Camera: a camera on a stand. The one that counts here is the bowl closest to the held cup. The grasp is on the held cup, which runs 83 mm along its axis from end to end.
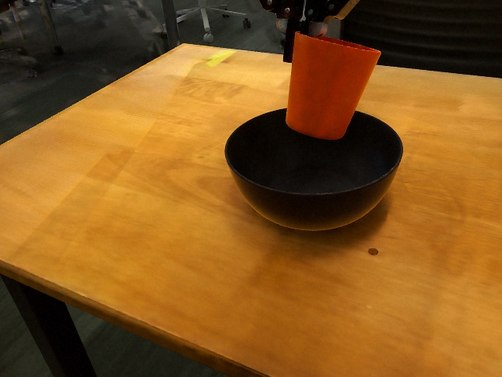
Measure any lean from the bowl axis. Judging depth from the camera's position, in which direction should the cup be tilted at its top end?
Toward the camera's position
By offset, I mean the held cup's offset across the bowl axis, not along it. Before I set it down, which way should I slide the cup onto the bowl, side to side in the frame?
Left
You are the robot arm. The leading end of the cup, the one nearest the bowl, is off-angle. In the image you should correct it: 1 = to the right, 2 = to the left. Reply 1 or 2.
1
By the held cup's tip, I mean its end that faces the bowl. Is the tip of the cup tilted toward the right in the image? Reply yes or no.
no
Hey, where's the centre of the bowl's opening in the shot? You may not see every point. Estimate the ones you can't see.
(311, 143)
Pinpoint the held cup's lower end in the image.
(313, 130)
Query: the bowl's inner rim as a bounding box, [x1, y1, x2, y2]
[226, 106, 401, 192]
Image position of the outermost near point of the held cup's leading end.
(315, 138)
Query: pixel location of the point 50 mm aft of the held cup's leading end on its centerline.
(328, 78)
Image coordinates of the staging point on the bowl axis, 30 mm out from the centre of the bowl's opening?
(311, 115)
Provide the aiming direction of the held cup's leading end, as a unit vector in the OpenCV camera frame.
[-0.21, 0.90, 0.37]
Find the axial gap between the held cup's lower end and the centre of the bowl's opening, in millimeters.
14.2 mm
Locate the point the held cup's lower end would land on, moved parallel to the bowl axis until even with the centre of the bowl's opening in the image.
(313, 143)
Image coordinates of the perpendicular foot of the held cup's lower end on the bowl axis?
(311, 130)
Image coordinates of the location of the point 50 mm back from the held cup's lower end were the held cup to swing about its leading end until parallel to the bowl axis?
(314, 81)
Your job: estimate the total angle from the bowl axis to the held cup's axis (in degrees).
20°
